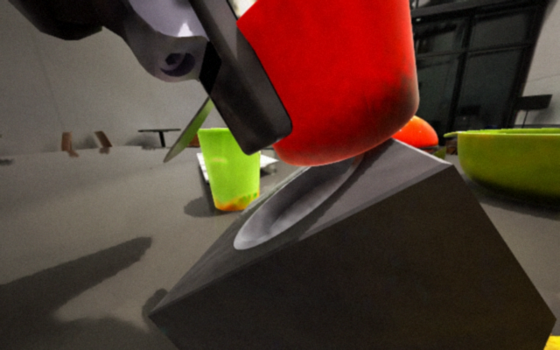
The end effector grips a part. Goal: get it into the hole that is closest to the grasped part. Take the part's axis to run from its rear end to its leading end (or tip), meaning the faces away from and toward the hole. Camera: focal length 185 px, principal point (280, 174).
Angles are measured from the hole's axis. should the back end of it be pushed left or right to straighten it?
left
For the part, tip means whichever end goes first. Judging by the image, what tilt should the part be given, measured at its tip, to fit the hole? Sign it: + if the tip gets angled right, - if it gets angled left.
10°
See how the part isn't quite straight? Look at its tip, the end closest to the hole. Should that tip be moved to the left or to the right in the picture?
Right
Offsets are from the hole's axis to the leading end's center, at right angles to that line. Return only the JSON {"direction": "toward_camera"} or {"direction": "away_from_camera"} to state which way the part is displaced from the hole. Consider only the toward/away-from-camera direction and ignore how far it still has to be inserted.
{"direction": "away_from_camera"}
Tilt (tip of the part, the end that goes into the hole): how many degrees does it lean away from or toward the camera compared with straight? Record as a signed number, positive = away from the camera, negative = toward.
19°
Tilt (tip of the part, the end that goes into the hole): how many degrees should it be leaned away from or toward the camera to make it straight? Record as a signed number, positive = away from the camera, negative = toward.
-19°
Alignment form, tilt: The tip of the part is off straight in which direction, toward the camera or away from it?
The tip is off straight by 19° away from the camera.
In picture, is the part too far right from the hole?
Yes
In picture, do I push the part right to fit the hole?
No
